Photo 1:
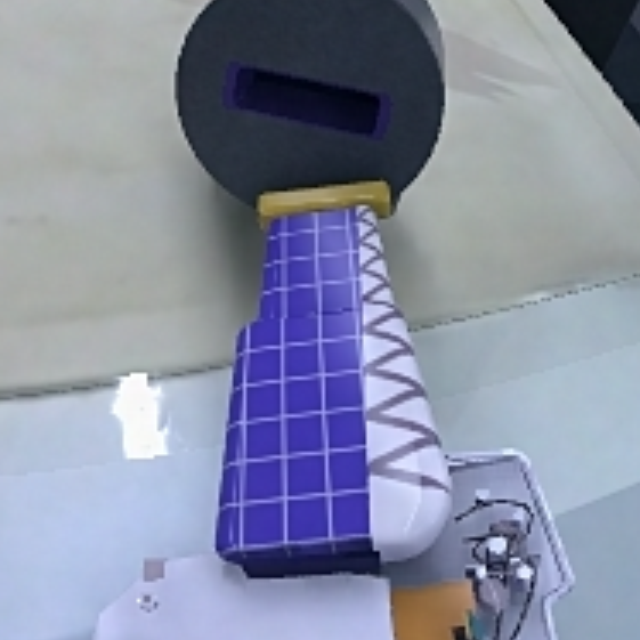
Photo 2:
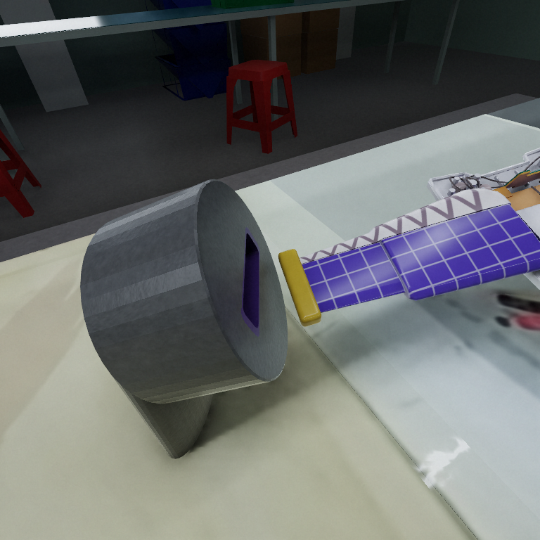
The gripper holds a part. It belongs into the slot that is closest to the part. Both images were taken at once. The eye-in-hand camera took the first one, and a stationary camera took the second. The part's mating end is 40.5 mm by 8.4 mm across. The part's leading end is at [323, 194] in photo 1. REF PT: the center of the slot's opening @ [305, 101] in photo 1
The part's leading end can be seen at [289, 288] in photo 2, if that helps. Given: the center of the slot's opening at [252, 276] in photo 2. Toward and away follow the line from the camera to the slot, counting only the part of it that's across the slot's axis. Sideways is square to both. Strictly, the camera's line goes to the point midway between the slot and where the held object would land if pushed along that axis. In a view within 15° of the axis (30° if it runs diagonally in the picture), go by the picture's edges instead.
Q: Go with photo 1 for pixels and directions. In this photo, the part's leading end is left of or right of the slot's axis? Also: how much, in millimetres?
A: Right, 16.1 mm

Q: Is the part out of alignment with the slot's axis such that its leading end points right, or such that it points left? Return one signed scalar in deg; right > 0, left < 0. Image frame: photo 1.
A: -15

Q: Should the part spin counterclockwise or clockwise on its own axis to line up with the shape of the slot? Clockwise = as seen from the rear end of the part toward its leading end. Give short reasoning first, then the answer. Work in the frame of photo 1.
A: Across its leading end, its midline runs from [259, 201] to [387, 187]
Matched to the slot, that would run from [259, 188] to [386, 200]
So it's rolled about 15° counterclockwise
So: Clockwise

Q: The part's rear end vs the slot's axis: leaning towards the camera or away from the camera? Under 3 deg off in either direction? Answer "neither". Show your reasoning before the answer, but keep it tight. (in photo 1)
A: Leading end at [323, 194]
50 mm back along its center line: [331, 316]
If it were straight, that would be at [295, 280]
The difference has a component of 26.2 px away from the camera
At about 3.14 px/mm, that's 26.2 / 3.14 = 8.3 mm
Its rear end leans asin(8.3 / 50) = 10° that way, so its leading end points towards the camera
So: Away

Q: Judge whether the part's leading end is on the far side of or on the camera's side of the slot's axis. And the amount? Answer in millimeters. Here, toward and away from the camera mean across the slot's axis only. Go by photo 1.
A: Far side, 23.9 mm

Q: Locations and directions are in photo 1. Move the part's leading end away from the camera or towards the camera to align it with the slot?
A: Towards
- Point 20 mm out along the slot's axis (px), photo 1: [294, 124]
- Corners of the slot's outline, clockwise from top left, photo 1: [237, 65], [382, 96], [373, 136], [231, 106]
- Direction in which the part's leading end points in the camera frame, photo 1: [-0.08, -0.58, 0.81]
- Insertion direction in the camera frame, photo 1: [0.10, -0.36, 0.93]
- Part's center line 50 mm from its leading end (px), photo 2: [384, 259]
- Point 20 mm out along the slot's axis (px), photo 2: [296, 262]
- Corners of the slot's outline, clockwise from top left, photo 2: [246, 230], [258, 250], [258, 330], [242, 311]
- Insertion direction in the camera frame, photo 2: [-0.92, 0.29, 0.27]
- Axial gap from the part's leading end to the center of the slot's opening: 7.4 mm
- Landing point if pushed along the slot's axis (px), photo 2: [275, 292]
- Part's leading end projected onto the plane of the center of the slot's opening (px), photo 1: [326, 184]
